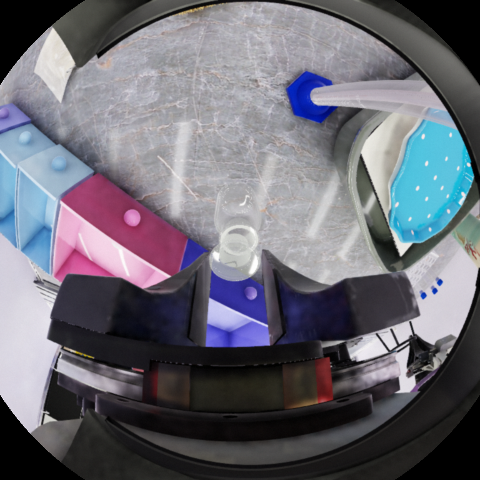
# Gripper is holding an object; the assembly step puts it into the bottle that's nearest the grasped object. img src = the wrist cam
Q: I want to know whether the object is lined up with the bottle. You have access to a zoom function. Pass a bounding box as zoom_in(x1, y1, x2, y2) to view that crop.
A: zoom_in(190, 210, 290, 310)
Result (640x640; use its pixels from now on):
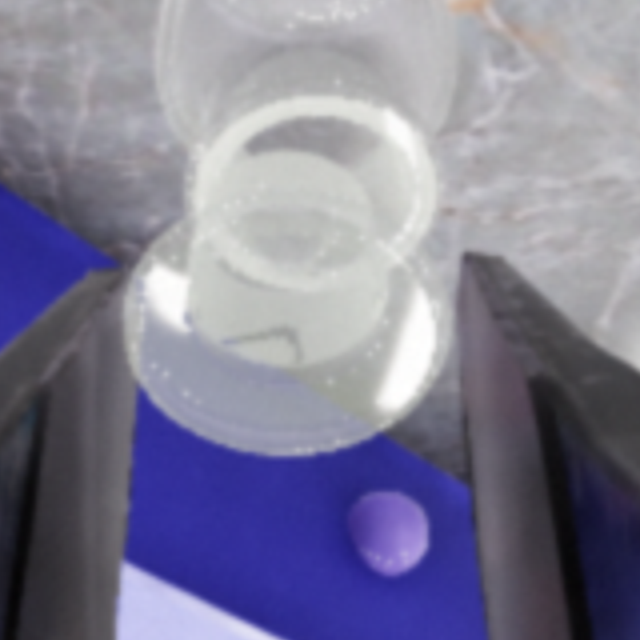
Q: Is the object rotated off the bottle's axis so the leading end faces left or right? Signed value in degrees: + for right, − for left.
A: 1
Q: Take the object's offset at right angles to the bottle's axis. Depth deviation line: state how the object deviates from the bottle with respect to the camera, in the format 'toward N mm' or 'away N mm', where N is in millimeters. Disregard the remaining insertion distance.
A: away 2.4 mm
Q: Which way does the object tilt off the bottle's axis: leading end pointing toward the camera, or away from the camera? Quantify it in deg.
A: Away, 4°
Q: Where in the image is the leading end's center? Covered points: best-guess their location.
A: [286, 224]
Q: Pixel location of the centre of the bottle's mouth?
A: [316, 197]
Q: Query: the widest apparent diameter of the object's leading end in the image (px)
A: 174 px
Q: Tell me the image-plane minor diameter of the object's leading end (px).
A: 143 px
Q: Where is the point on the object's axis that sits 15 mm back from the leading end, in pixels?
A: [286, 295]
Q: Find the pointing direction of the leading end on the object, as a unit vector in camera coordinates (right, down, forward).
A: [-0.03, -0.54, 0.84]
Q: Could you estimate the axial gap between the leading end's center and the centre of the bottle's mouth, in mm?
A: 2.1 mm
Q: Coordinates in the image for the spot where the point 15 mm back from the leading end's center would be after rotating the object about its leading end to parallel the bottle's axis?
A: [288, 302]
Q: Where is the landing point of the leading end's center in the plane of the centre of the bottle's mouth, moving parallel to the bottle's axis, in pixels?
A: [285, 214]
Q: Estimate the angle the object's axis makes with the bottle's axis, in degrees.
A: 4°
